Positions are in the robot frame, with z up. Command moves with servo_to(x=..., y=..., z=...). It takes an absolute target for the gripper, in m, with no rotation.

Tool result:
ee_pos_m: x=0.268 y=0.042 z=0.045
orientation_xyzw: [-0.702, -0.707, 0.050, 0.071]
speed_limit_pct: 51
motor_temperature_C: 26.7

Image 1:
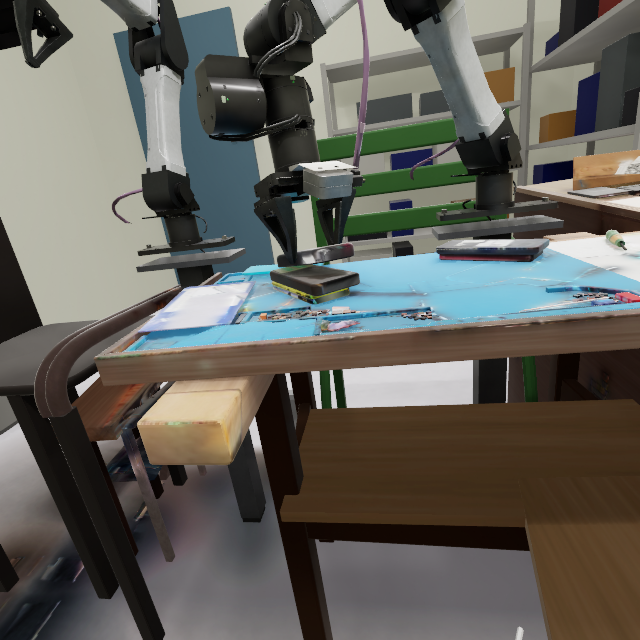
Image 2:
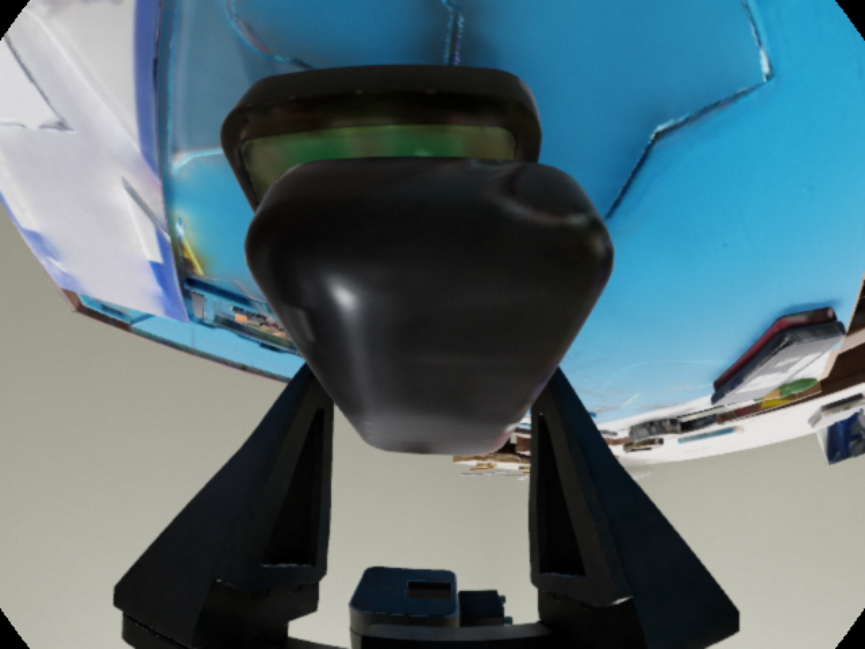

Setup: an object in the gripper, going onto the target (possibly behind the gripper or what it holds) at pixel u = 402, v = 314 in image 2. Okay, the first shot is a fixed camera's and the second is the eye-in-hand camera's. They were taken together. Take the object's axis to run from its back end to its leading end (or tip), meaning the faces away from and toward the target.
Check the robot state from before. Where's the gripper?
x=0.268 y=0.042 z=0.045
